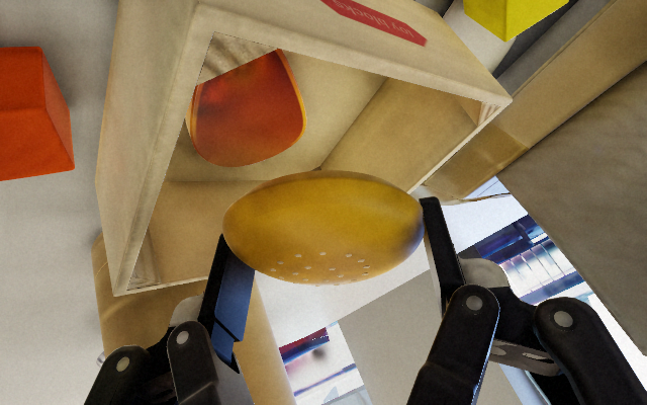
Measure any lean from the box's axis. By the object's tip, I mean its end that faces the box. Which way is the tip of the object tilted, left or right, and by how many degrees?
Right, 20 degrees
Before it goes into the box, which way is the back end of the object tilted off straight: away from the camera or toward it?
The back end is tilted 8° toward the camera.
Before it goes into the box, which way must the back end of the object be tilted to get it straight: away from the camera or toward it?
The back end must be tilted 8° away from the camera.
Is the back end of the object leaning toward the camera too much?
Yes
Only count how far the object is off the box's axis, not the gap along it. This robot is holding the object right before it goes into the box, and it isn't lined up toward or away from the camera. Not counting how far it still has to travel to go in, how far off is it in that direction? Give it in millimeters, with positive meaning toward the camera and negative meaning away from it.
+6.7 mm
